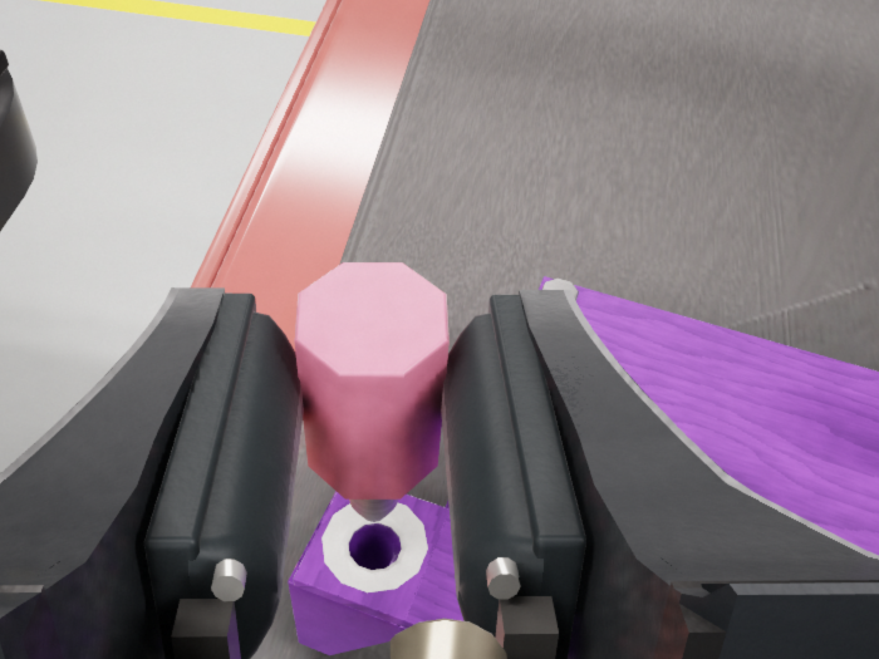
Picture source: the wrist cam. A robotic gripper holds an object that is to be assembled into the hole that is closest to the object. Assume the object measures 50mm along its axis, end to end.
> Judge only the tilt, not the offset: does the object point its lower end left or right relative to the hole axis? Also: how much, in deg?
0°

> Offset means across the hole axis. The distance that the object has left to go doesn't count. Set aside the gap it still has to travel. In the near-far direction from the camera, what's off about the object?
It's too near the camera.

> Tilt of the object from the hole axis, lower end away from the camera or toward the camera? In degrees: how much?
1° away
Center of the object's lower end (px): (374, 511)
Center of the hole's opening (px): (374, 543)
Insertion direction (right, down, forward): [-0.03, 0.64, 0.77]
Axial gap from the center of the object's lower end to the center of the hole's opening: 18.4 mm
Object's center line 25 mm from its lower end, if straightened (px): (372, 425)
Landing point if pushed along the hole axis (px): (374, 562)
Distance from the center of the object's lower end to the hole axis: 3.9 mm
